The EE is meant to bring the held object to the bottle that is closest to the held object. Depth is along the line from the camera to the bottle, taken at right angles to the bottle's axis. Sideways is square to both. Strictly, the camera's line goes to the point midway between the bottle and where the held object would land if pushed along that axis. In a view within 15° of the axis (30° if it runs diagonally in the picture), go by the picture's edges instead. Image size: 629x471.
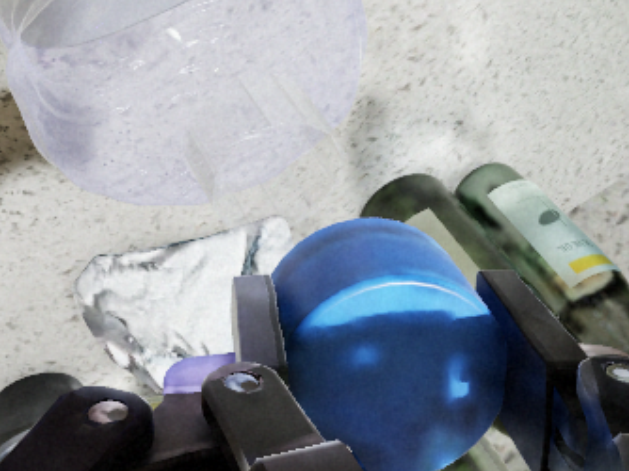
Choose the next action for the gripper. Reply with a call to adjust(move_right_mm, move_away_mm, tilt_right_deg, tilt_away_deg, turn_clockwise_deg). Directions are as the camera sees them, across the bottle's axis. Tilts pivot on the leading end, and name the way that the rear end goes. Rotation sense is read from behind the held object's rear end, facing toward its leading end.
adjust(0.8, 5.6, 5, 25, 0)
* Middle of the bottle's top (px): (279, 180)
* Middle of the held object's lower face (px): (360, 310)
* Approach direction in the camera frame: [-0.35, -0.59, 0.73]
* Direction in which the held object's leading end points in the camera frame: [-0.07, -0.33, 0.94]
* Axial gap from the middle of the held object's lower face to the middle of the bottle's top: 48.0 mm
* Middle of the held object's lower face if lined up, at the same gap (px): (372, 321)
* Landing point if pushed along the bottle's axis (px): (268, 169)
